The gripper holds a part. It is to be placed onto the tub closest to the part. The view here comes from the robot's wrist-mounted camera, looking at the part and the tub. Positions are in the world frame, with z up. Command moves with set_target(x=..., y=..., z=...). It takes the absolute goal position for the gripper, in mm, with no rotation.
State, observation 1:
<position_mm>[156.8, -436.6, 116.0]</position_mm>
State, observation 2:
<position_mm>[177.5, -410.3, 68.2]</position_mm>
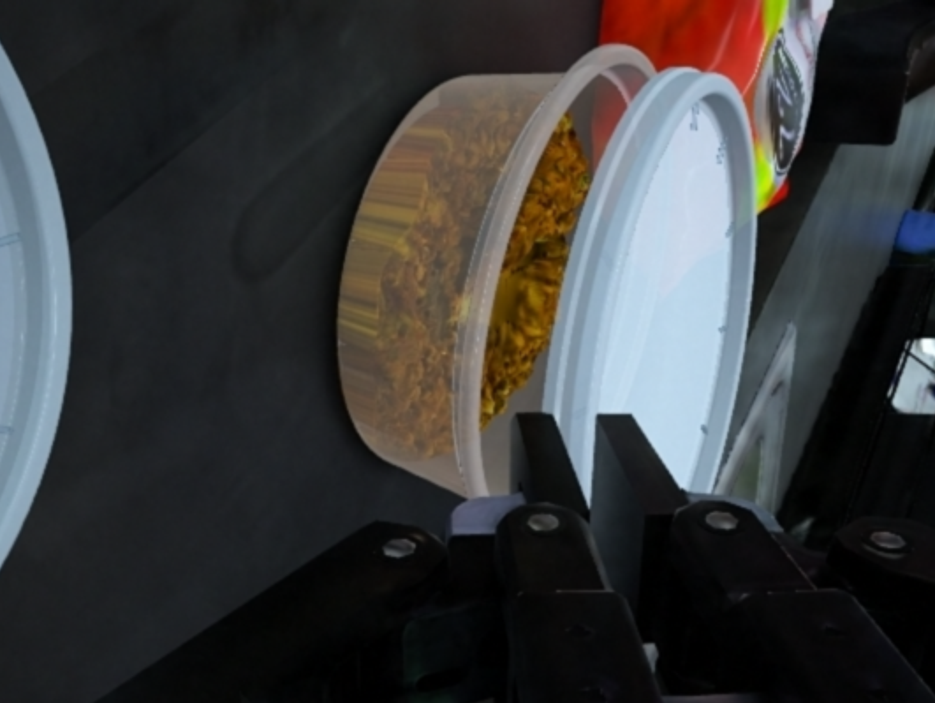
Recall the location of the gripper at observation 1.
[156.8, -436.6, 116.0]

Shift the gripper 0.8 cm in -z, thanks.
set_target(x=177.5, y=-410.3, z=60.2)
